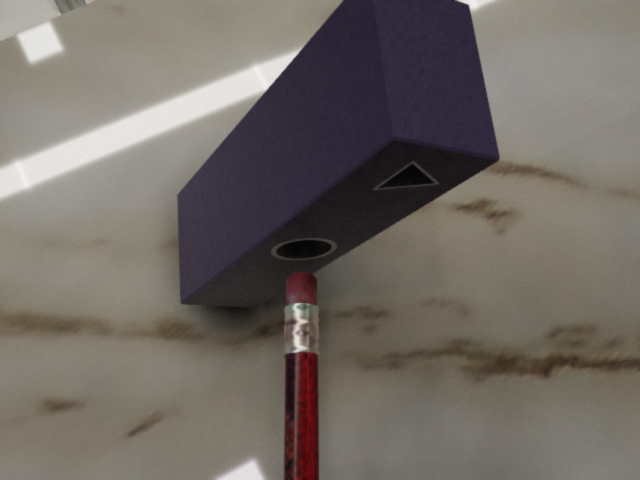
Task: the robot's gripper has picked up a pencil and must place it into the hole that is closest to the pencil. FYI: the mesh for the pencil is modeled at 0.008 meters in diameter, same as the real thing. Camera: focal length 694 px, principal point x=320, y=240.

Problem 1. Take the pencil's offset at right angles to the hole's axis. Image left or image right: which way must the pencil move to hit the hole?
Image right
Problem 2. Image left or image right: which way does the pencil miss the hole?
Image left
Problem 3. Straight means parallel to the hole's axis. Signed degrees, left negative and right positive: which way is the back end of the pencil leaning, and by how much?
-4.8°
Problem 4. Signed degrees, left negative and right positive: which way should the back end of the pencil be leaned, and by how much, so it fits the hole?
+4.8°
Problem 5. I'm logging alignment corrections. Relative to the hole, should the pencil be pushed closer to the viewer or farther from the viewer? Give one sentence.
It should be pushed closer to the viewer.
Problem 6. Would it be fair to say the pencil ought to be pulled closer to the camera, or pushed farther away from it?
pulled
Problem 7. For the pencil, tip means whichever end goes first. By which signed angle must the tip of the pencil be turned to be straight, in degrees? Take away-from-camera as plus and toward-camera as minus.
-4.9°
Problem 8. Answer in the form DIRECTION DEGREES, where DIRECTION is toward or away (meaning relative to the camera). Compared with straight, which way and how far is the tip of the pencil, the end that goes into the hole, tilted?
away 4.9
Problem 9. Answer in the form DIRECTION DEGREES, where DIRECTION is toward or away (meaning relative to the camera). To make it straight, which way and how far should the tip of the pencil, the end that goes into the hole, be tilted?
toward 4.9
